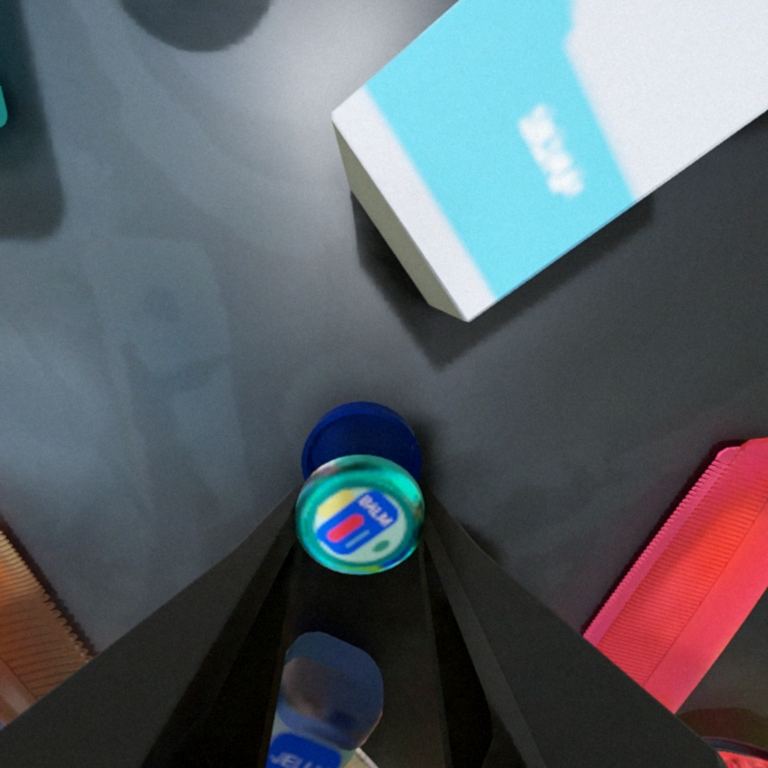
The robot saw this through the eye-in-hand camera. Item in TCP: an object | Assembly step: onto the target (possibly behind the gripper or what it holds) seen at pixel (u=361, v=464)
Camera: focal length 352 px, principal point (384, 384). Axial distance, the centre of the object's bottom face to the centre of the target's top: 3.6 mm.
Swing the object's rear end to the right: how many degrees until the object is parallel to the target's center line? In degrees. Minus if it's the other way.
-1

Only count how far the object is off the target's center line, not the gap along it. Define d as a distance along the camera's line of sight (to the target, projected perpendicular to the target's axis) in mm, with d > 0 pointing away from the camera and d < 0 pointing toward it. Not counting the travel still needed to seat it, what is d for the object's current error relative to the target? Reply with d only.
12.6

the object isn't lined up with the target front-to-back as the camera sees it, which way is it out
back, away from the camera

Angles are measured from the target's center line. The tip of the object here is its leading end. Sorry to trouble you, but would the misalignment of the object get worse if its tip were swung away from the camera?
No

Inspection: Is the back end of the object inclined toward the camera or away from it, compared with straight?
The back end is inclined 2° away from the camera.

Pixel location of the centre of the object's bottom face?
(361, 510)

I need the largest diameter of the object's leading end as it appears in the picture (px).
126 px

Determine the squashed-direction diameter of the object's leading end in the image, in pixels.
104 px

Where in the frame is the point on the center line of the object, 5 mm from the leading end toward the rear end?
(360, 522)

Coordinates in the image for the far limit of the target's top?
(358, 516)

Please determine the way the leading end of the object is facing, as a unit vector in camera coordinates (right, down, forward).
[-0.04, -0.33, 0.94]

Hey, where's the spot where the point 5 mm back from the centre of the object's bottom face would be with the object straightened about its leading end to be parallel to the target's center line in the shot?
(360, 521)

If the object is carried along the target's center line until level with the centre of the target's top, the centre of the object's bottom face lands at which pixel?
(361, 502)

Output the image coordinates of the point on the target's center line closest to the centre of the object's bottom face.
(361, 471)
